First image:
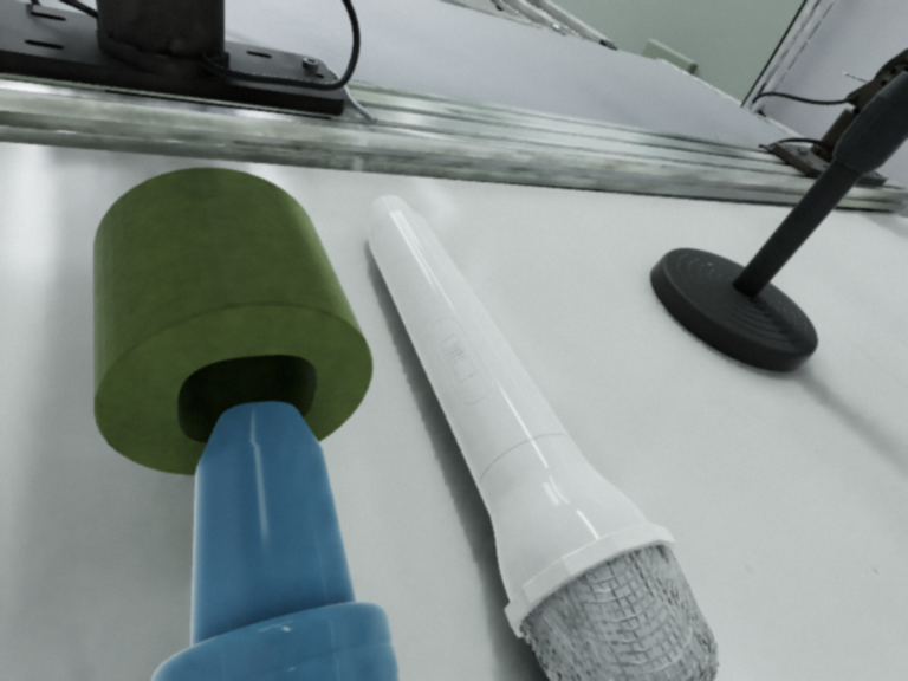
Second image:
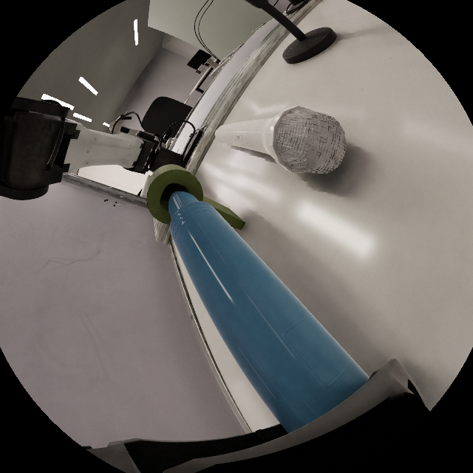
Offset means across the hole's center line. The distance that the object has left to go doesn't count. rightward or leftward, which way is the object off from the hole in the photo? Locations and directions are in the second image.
rightward
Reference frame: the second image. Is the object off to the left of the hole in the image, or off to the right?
It's off to the right.
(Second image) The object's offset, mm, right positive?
2.2 mm
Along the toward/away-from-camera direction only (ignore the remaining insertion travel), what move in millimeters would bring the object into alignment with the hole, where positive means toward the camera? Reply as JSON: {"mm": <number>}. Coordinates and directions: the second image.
{"mm": 1.5}
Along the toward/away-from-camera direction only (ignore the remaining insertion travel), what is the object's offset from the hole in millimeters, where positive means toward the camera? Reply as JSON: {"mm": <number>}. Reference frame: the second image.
{"mm": -1.5}
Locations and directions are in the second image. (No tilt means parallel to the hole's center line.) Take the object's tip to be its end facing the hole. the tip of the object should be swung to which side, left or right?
right
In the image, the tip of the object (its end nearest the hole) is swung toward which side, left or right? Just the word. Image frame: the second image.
left
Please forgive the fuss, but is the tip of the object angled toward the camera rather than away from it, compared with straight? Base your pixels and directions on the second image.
Yes
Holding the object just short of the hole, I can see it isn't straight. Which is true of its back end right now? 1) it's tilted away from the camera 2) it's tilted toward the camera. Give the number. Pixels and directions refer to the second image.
1
